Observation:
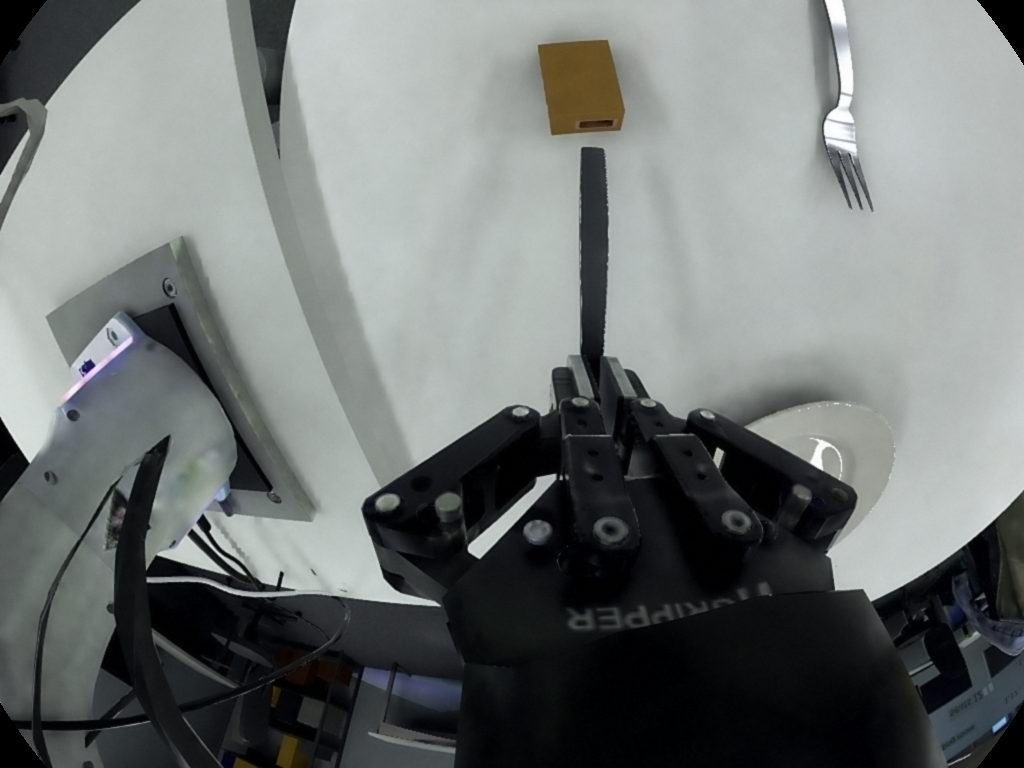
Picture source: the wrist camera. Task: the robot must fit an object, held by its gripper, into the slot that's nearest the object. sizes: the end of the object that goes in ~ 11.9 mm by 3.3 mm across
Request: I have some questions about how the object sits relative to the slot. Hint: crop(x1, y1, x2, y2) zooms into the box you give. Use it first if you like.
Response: crop(510, 110, 670, 270)
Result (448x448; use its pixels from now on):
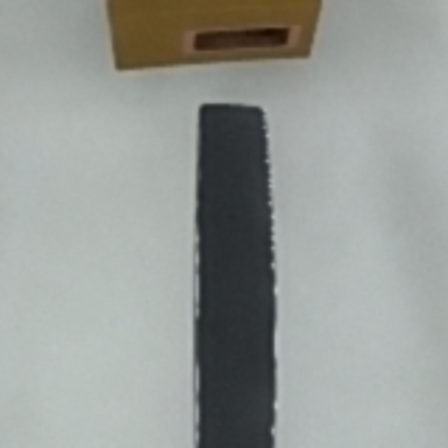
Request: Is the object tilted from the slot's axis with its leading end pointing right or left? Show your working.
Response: Leading end at (231, 108)
50 mm back along its center line: (235, 420)
If it were straight, that would be at (275, 419)
The difference has a component of 39.7 px left
At about 6.91 px/mm, that's 39.7 / 6.91 = 5.7 mm
Its tail end leans asin(5.7 / 50) = 7° that way, so its leading end points right
Answer: Right
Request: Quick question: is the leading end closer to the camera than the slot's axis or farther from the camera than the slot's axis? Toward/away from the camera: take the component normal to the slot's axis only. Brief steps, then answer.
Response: Leading end at (231, 108), slot at (241, 39)
Gap along the axis ≈ 14.1 mm
Pushed straight in, it lands at (218, 31)
Its miss has a component of 10.2 px closer to the camera
Scale that way ≈ 2.94 px/mm
Offset = 10.2 / 2.94 = 3.5 mm
Answer: Closer
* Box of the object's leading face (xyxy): [197, 102, 266, 115]
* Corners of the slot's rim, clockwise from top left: (194, 32), (290, 27), (286, 46), (193, 51)
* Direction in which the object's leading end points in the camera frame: [0.02, -0.99, -0.11]
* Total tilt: 7°
